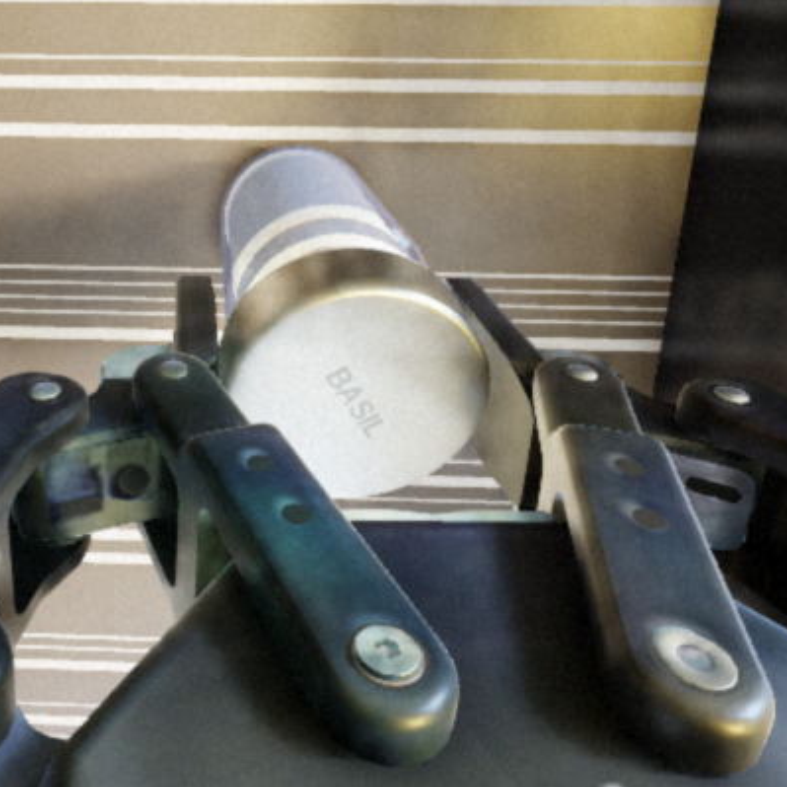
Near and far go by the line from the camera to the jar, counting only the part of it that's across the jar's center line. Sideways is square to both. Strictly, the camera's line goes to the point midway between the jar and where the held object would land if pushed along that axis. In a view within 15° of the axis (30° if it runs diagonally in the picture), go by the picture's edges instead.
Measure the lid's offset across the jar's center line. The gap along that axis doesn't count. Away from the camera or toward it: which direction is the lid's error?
Toward the camera.

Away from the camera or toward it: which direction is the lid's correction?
Away from the camera.

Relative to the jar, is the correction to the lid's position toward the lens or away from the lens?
Away from the lens

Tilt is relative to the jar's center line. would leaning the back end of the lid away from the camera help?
no

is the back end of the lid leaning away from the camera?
yes

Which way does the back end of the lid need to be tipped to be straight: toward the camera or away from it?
The back end needs to be tipped toward the camera.

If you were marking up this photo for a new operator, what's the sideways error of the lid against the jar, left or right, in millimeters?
Left, 1 mm

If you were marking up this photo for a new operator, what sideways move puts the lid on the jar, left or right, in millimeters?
Right, 1 mm

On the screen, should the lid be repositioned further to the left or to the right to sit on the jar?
It should be repositioned further to the right.
